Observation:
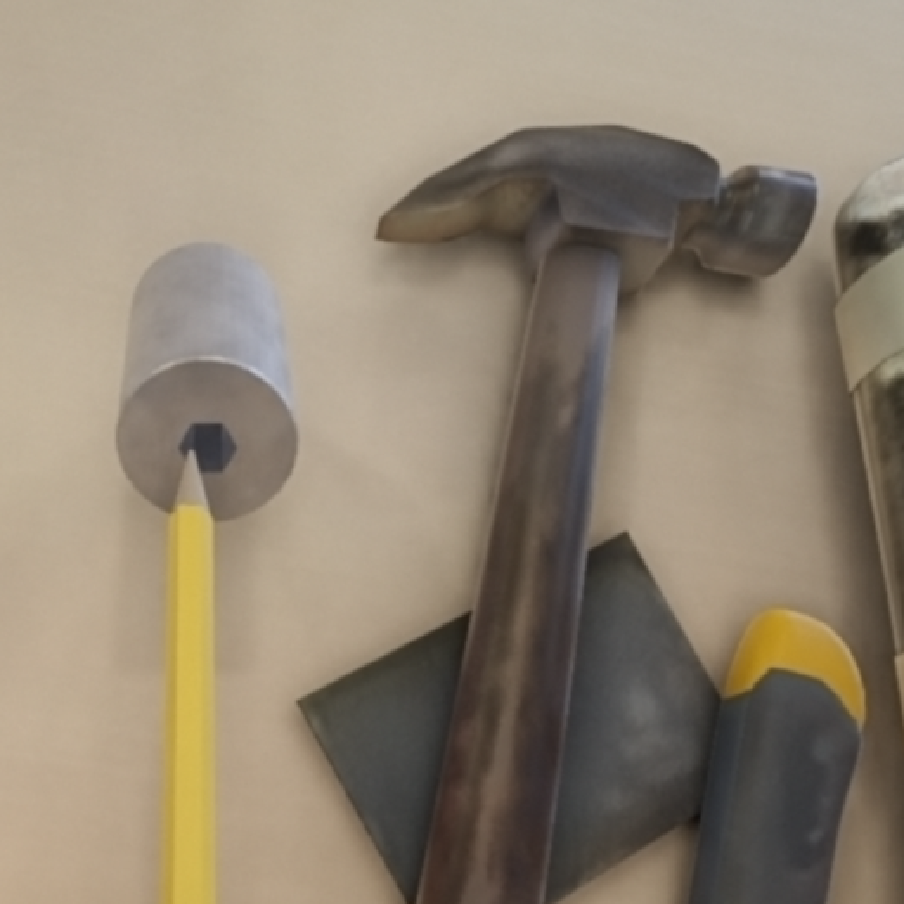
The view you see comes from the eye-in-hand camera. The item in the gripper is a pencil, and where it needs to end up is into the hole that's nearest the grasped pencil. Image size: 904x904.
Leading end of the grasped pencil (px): (191, 451)
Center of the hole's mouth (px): (207, 448)
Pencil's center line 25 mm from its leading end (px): (190, 558)
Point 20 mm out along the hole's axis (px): (208, 508)
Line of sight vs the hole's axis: 32°
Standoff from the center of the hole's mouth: 12 mm
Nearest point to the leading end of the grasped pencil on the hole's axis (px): (208, 483)
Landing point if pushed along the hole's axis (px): (191, 416)
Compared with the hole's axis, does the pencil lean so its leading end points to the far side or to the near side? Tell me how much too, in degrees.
Near side, 13°
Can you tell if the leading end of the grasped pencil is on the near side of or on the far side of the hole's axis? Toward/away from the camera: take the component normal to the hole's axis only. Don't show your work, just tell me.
Near side
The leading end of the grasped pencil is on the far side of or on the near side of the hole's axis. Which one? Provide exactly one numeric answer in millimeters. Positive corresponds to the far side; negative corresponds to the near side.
-7
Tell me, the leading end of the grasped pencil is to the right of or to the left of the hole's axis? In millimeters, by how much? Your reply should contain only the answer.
Left, 3 mm
